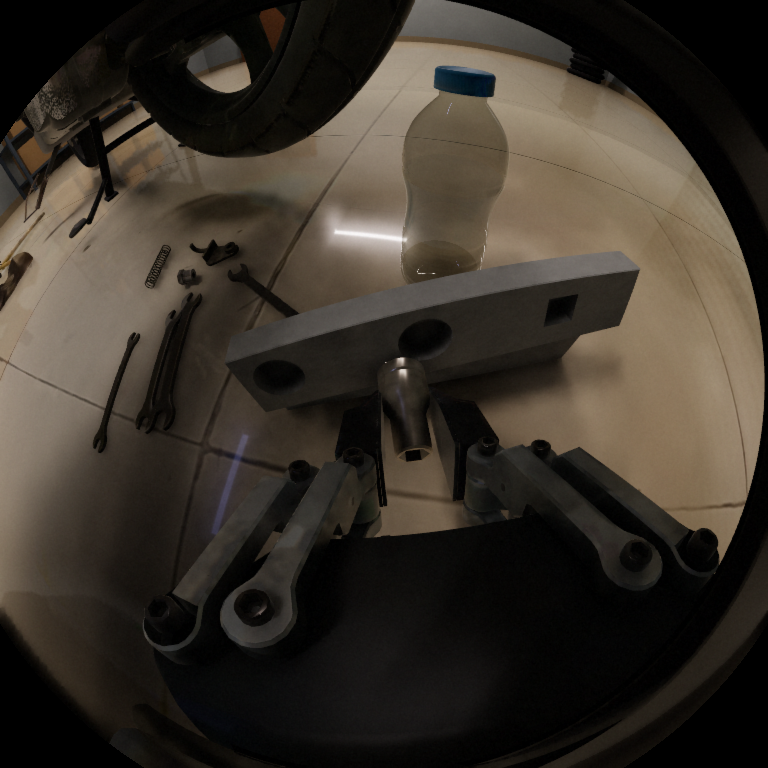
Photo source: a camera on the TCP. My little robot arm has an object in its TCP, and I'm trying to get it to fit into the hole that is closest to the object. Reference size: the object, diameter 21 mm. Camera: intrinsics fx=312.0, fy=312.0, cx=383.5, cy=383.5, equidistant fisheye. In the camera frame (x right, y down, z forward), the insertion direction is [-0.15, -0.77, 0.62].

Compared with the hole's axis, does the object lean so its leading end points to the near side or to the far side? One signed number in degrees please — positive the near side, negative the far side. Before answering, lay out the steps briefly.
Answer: If it were straight, the object would be seen about 49° from end-on
It's seen about 51° from end-on
Its rear end leans 51 - 49 = 2° to the far side, so its leading end points to the near side
So: 2

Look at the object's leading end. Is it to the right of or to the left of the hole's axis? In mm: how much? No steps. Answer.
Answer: 14.4 mm left

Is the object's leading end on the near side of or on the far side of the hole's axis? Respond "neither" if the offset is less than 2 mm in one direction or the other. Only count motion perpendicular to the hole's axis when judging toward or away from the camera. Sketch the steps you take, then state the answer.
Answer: Leading end at x=400, y=370, hole at x=425, y=340
Gap along the axis ≈ 1.2 mm
Pushed straight in, it lands at x=399, y=368
Its miss has a component of 18.6 px to the far side
Scale that way ≈ 1.55 px/mm
Offset = 18.6 / 1.55 = 12.0 mm
So: Far side

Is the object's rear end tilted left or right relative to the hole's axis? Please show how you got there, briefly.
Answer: Leading end at x=400, y=370
30 mm back along its center line: x=409, y=428
If it were straight, that would be at x=413, y=426
The difference has a component of 4.5 px left
At about 2.53 px/mm, that's 4.5 / 2.53 = 1.8 mm
Its rear end leans asin(1.8 / 30) = 3° that way, so its leading end points right
So: Left

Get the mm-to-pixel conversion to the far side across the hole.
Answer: 1.7

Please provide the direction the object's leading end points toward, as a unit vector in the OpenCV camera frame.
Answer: [-0.10, -0.79, 0.60]
